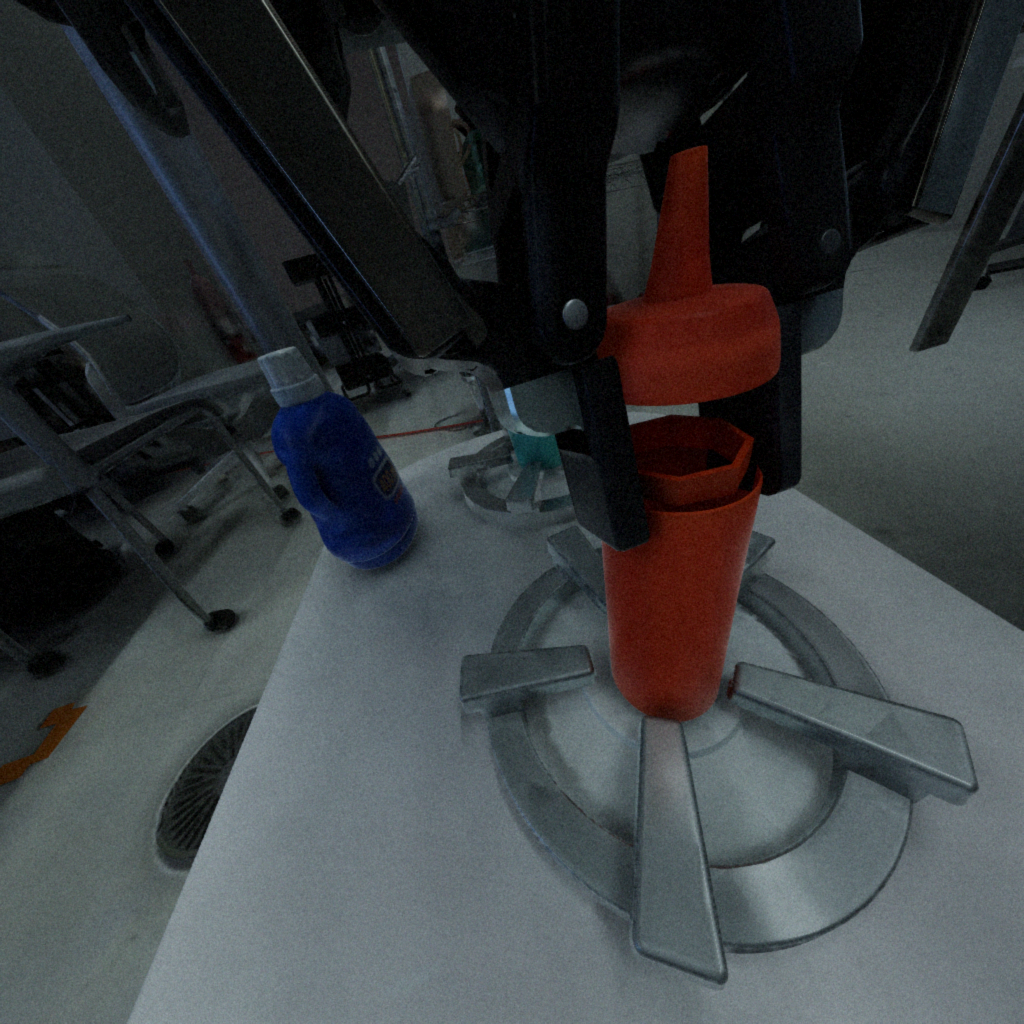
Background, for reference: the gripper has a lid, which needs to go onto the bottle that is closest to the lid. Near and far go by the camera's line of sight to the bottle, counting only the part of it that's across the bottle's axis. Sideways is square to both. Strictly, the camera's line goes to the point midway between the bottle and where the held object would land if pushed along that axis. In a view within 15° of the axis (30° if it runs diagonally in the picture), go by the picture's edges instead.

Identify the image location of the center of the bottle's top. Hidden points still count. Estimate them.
(675, 443)
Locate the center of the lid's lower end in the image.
(670, 373)
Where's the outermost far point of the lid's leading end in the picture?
(672, 347)
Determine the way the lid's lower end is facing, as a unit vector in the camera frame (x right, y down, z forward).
[0.20, 0.78, 0.59]
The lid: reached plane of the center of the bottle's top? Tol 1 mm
no
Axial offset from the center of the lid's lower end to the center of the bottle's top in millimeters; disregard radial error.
15 mm
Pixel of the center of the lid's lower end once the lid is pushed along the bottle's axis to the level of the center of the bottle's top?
(667, 438)
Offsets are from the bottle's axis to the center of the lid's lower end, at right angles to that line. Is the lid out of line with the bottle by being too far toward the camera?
No
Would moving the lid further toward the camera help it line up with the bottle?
Yes
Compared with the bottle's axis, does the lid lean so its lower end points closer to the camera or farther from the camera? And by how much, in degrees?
0°
